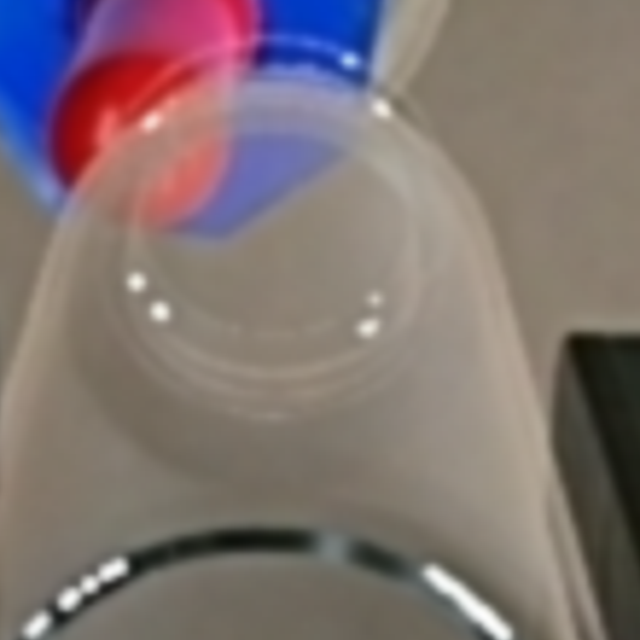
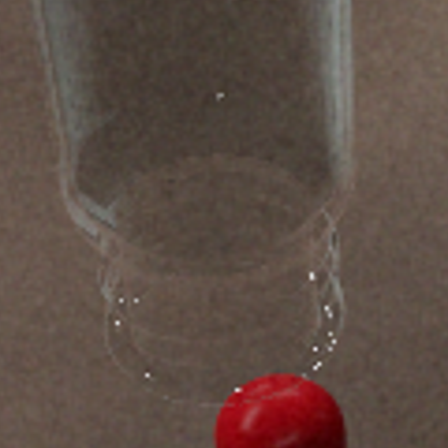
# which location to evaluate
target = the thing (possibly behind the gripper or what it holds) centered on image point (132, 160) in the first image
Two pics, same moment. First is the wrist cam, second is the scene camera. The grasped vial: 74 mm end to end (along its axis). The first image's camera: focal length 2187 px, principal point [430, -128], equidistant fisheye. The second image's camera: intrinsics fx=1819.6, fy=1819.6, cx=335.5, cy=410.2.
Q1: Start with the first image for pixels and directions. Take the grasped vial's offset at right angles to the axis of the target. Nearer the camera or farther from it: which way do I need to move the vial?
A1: Nearer the camera.
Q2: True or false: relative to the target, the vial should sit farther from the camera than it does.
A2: False
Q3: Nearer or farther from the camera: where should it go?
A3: nearer
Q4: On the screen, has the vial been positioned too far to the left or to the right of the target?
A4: It has been positioned too far to the right.
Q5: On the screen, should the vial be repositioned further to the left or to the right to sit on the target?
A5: It should be repositioned further to the left.
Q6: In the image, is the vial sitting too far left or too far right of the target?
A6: Right
